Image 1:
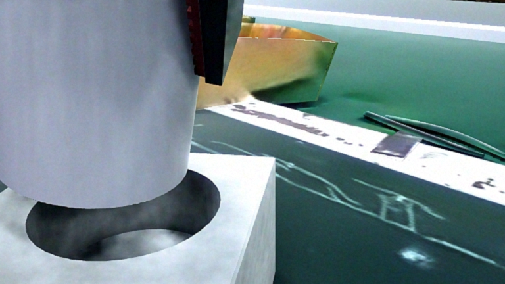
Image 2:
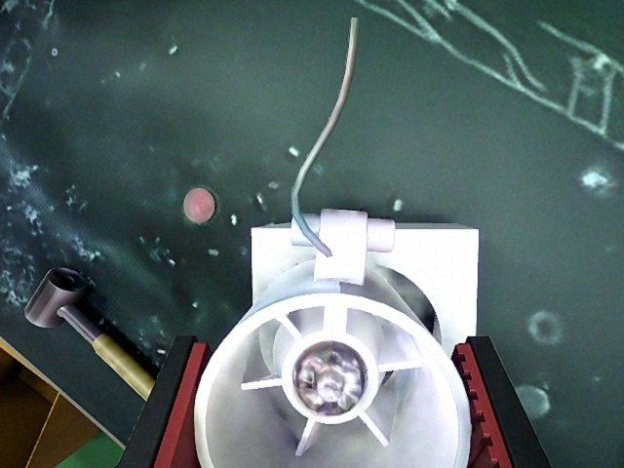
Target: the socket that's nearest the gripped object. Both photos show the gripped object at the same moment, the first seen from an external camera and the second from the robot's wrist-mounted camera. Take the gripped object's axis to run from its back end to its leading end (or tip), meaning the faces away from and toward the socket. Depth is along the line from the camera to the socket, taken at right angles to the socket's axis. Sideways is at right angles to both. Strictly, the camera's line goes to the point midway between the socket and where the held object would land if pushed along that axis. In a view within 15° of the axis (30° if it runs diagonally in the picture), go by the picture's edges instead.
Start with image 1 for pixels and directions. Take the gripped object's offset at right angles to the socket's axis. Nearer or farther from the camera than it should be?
farther

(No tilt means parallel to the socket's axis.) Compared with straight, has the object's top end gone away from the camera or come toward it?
Toward

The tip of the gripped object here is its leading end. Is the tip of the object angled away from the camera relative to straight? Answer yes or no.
yes

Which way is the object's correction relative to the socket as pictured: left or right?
Right

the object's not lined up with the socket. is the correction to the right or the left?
to the right

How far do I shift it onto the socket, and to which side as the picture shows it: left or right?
7 mm to the right

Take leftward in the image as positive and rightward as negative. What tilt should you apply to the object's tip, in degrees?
-9°
